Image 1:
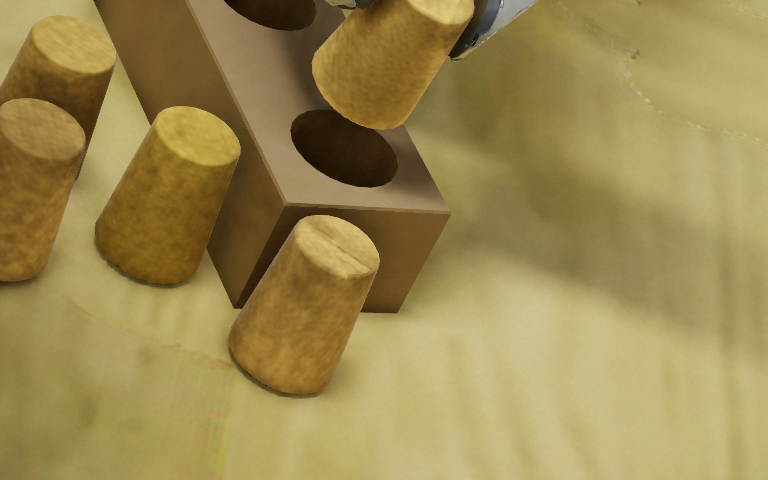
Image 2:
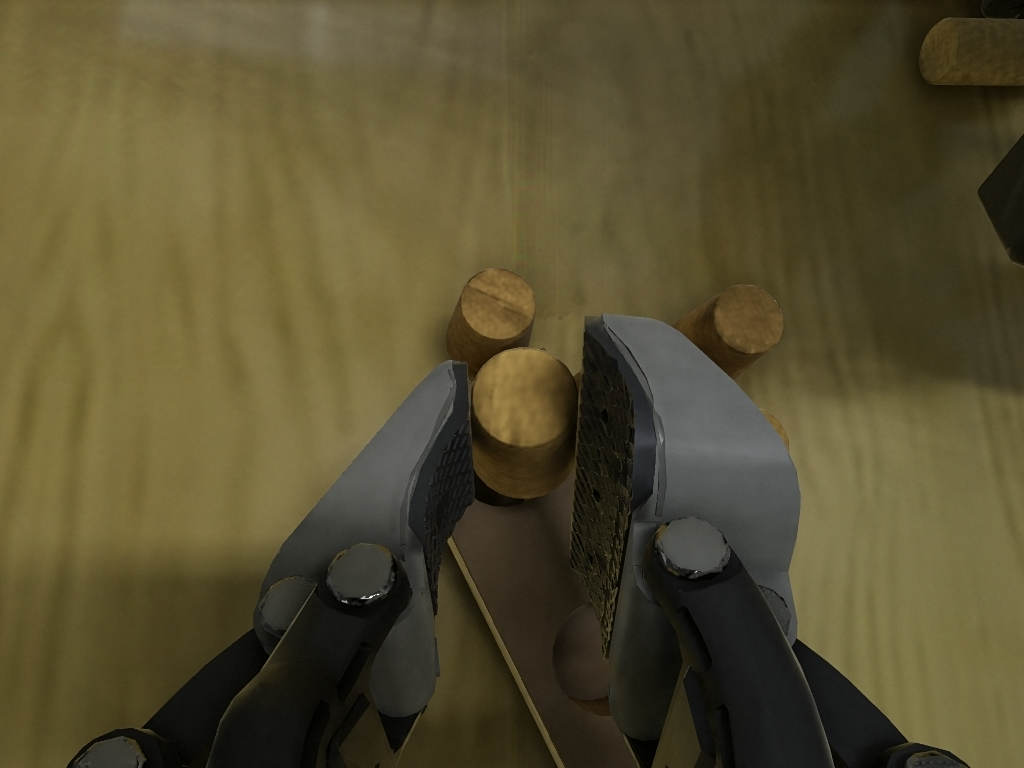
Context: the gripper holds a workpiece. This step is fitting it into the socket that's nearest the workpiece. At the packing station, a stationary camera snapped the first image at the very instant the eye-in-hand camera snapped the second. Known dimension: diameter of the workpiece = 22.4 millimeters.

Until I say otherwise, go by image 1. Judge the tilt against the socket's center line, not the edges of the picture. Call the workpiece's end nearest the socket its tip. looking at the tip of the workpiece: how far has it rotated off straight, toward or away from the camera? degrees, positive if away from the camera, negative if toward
+6°
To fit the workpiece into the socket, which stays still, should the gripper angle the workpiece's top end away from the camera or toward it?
Angle the top end 6 degrees away from the camera.
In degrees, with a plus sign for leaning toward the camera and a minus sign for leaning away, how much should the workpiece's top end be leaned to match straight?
-6°
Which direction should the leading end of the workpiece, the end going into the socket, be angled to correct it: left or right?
right
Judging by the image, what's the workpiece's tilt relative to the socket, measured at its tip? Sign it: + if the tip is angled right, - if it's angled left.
-9°
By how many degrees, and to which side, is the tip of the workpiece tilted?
9° to the left
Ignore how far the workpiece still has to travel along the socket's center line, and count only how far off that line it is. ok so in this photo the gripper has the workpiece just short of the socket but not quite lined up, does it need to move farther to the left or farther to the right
farther to the right
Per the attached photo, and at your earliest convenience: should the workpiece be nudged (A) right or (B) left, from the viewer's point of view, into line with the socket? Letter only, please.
A
